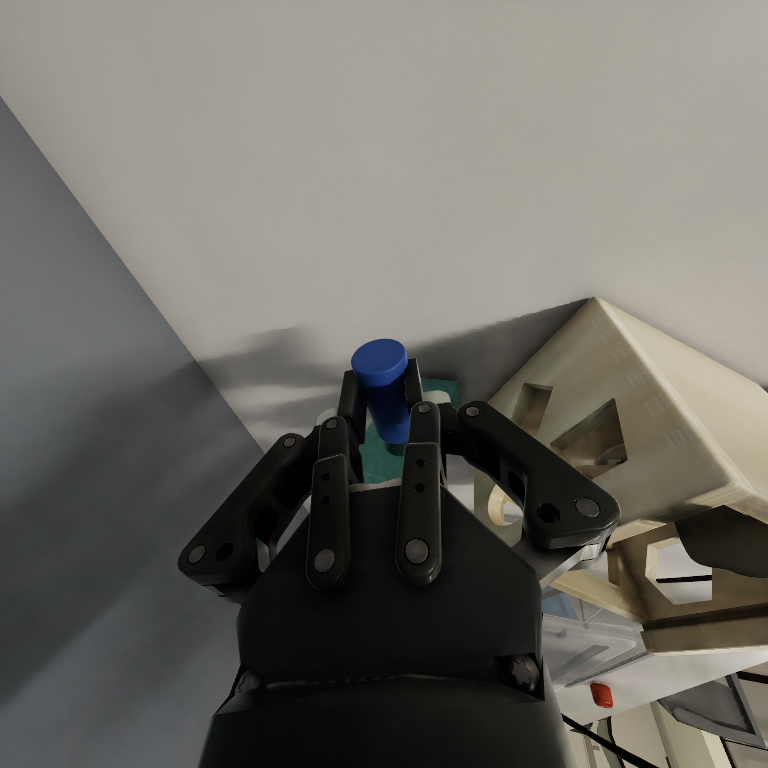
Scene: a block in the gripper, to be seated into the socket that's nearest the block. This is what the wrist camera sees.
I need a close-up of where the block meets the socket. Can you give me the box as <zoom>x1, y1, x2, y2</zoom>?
<zoom>280, 330, 510, 560</zoom>
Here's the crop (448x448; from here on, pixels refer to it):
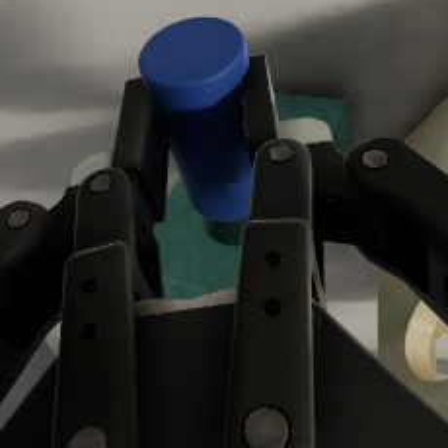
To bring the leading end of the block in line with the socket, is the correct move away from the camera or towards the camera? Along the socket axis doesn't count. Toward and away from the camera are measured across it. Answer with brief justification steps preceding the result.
Leading end at [231, 185], socket at [242, 212]
Gap along the axis ≈ 21.8 mm
Pushed straight in, it lands at [243, 226]
Its miss has a component of 14.6 px towards the camera
Scale that way ≈ 2.12 px/mm
Offset = 14.6 / 2.12 = 6.9 mm
Final answer: Away
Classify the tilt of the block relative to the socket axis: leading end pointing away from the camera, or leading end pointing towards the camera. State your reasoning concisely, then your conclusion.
Leading end at [231, 185]
50 mm back along its center line: [198, 75]
If it were straight, that would be at [196, 67]
The difference has a component of 8.6 px towards the camera
At about 2.0 px/mm, that's 8.6 / 2.0 = 4.3 mm
Its tail end leans asin(4.3 / 50) = 5° that way, so its leading end points away from the camera
Final answer: Away
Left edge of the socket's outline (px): [202, 223]
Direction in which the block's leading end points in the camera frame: [0.21, 0.71, 0.67]
